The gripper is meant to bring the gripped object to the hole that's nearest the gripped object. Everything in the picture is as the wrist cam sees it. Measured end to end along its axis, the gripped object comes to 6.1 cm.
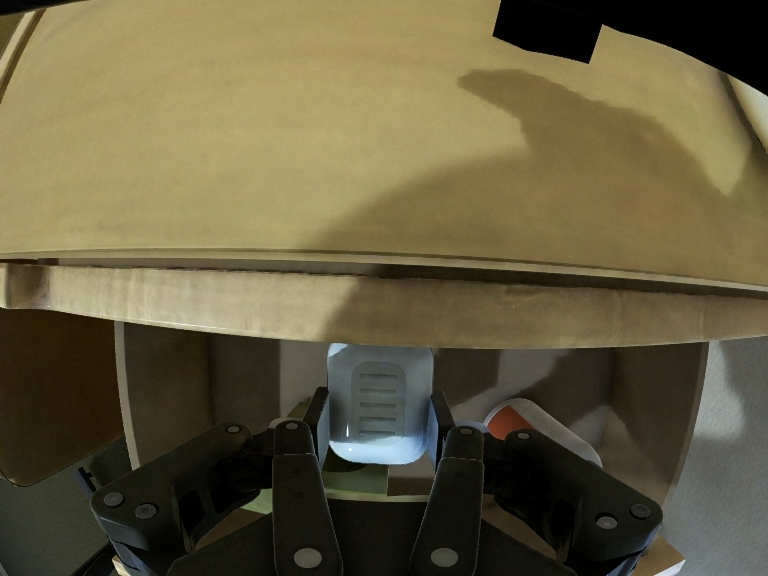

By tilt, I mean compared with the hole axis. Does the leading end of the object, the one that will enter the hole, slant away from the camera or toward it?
toward

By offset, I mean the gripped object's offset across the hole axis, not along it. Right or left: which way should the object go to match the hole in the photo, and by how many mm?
Left, 27.4 mm

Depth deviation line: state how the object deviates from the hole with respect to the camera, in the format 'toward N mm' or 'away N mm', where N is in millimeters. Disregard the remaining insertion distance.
toward 9.3 mm

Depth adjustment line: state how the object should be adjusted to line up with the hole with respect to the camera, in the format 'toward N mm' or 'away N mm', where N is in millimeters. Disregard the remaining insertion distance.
away 9.3 mm

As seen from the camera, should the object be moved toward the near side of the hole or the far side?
far
